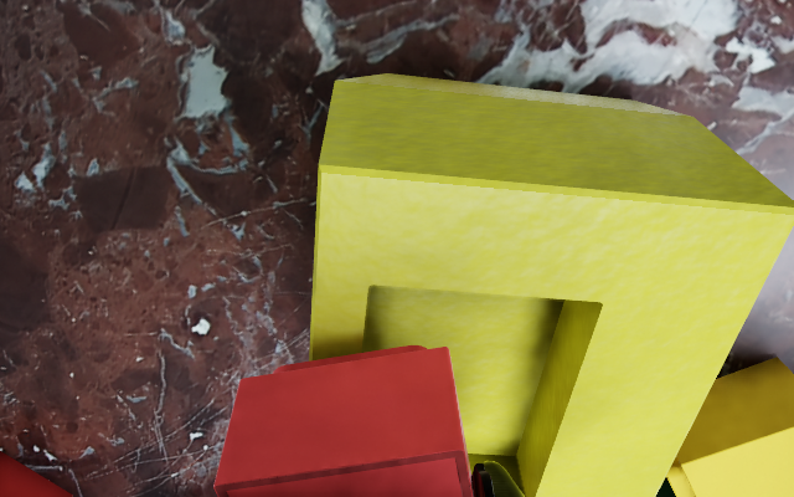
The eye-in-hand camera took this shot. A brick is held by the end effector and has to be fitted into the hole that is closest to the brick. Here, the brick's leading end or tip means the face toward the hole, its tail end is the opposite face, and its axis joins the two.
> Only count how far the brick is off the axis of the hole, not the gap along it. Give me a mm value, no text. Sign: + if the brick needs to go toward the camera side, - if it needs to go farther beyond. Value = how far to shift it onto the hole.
3.3

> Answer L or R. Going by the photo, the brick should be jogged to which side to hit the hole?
R

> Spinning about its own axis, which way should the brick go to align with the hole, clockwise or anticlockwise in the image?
It should go clockwise.

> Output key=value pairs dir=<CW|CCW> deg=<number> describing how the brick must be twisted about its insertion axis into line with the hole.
dir=CW deg=16
